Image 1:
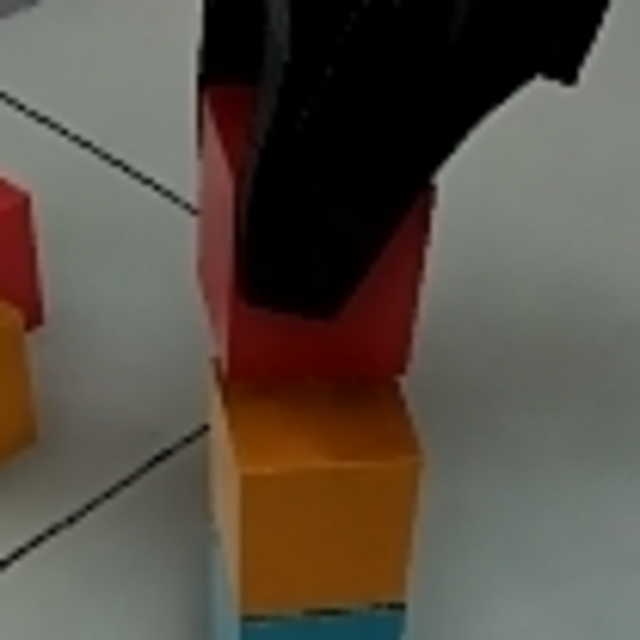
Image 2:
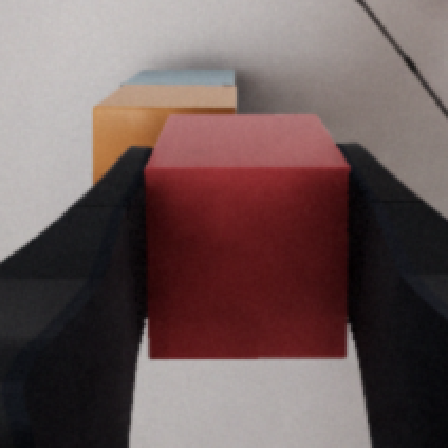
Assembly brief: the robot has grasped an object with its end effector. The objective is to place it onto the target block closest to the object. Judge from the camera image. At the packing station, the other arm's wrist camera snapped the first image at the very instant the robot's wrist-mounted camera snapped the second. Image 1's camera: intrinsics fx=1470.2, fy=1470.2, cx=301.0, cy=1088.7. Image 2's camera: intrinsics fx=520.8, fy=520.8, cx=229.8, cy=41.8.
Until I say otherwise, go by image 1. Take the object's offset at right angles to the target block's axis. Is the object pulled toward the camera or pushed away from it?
pushed
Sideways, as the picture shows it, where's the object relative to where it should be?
Too far left
